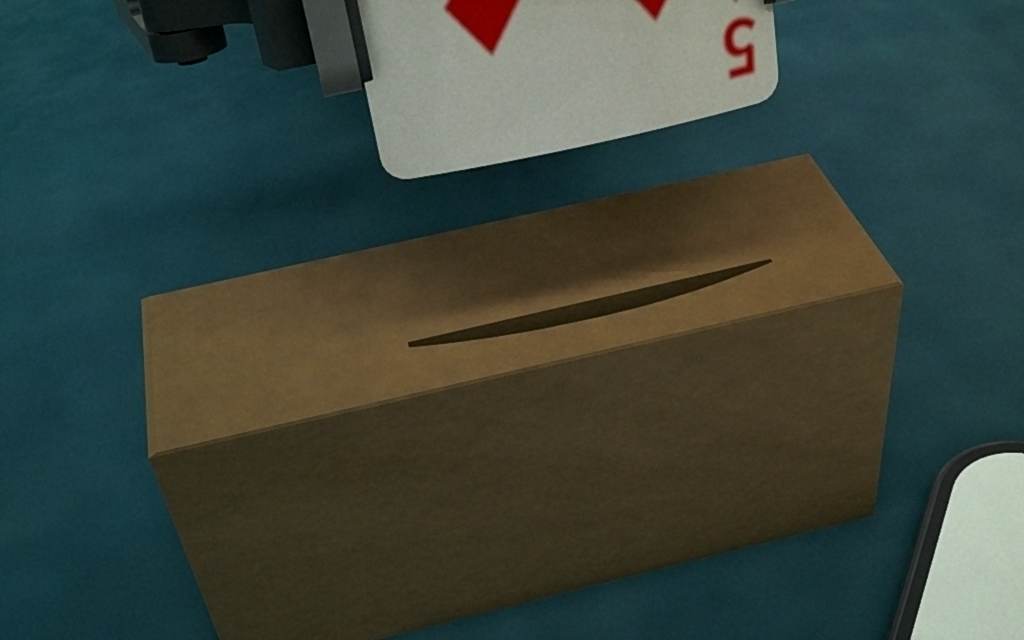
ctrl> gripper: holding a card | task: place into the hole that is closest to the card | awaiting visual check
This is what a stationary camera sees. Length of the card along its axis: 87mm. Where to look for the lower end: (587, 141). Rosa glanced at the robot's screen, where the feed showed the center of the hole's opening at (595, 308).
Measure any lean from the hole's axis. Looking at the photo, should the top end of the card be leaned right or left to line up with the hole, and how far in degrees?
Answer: Right, 4°

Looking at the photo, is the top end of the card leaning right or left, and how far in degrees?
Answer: Left, 4°

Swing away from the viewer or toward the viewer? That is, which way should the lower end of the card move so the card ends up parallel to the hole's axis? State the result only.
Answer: Away

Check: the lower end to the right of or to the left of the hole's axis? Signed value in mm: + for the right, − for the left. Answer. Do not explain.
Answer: 0

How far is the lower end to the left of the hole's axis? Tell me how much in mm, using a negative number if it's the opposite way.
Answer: 0

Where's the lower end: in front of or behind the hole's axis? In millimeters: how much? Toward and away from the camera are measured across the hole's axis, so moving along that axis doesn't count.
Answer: 0 mm

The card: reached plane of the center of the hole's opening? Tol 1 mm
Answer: No

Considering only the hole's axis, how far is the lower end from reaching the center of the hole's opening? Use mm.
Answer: 30 mm

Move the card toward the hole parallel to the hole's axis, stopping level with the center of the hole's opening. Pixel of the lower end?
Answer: (598, 306)
